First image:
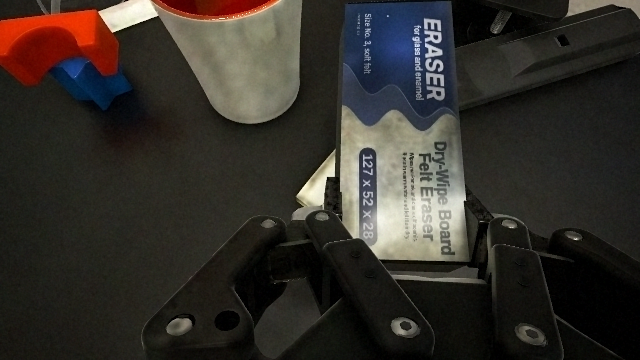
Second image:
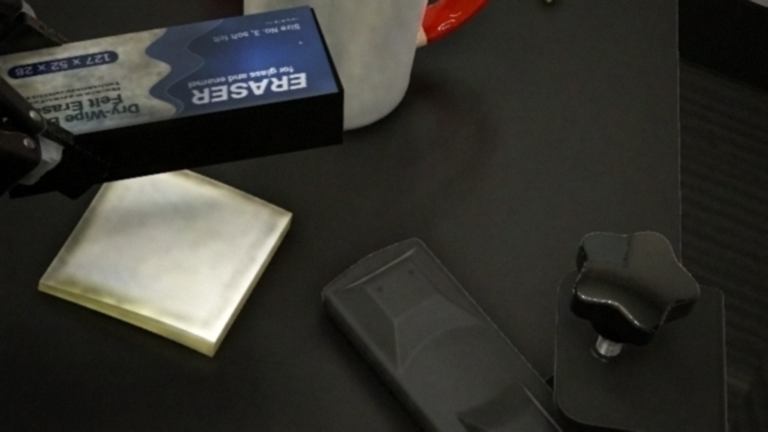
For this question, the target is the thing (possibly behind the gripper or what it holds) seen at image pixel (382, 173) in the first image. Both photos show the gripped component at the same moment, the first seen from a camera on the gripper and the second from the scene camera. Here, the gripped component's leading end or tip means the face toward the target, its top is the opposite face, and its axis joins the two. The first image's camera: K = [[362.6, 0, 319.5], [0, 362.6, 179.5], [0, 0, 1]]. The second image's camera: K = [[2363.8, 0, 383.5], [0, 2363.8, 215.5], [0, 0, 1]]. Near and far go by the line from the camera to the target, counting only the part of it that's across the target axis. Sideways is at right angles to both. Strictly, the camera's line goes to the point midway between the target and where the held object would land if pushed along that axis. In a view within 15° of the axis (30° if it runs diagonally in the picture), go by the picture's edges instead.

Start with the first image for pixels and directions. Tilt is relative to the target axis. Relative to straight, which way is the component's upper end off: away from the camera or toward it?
Its upper end is off toward the camera.

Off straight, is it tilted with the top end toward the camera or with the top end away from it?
Top toward

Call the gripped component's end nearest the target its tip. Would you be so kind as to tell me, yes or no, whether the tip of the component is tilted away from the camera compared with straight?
Yes

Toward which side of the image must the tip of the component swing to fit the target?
Left

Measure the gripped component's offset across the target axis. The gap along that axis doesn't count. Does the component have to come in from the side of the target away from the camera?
No

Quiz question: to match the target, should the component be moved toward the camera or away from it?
Away from it

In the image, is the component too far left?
Yes

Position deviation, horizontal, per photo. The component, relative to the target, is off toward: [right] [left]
Left

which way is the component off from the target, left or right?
left
